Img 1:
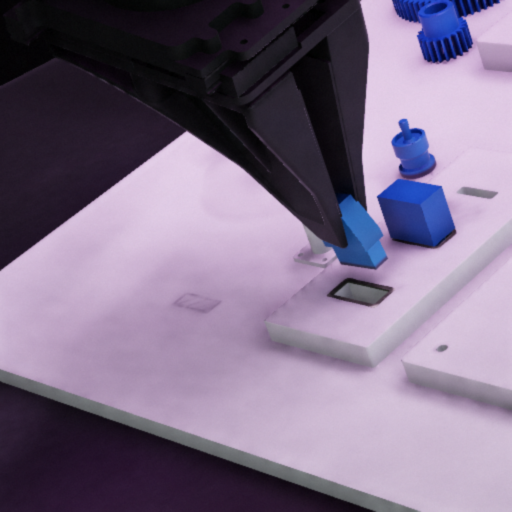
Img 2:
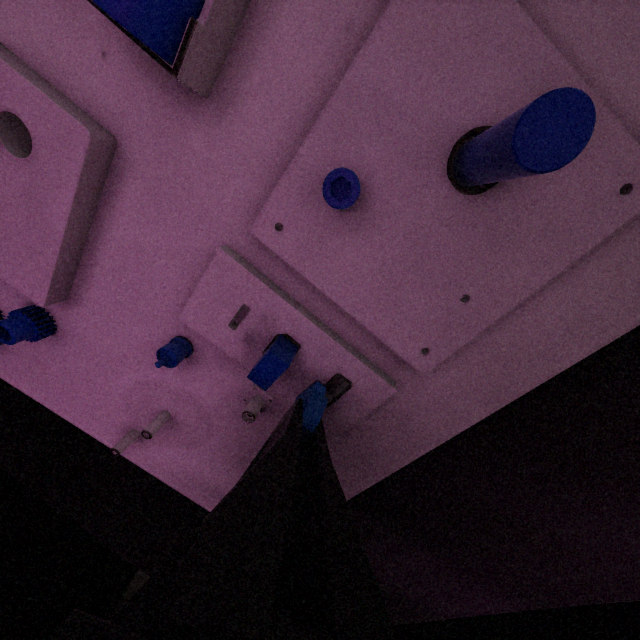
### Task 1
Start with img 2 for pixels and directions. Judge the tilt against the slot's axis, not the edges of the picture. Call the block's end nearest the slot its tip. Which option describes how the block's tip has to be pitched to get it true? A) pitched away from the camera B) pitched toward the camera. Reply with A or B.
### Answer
A
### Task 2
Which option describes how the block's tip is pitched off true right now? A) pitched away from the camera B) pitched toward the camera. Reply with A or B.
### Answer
B
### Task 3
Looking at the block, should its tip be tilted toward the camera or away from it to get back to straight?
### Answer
away
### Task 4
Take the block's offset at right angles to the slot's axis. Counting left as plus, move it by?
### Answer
-11.2 mm
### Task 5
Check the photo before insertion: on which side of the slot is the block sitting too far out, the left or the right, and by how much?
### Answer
The left, 11.2 mm
